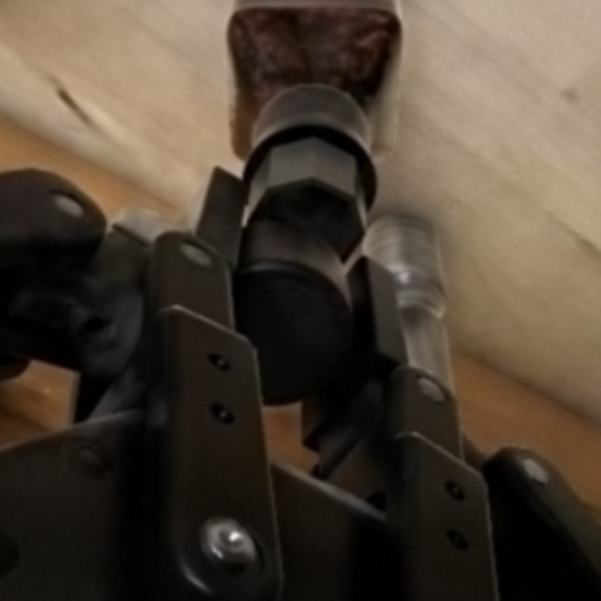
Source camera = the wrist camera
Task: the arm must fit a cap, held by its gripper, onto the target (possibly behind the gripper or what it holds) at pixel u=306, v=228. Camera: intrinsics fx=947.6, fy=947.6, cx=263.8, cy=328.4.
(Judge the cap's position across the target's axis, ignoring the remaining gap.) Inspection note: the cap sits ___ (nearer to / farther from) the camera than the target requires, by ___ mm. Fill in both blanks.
Farther from, 5.3 mm

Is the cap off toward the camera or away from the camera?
away from the camera

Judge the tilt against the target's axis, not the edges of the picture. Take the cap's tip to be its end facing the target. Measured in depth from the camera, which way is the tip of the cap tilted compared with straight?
Away from the camera

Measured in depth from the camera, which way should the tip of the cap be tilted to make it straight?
Toward the camera

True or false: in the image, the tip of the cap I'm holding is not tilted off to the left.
False

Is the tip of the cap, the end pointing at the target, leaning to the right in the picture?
No

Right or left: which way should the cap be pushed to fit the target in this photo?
It should be pushed to the right.

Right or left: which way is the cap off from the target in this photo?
It's off to the left.
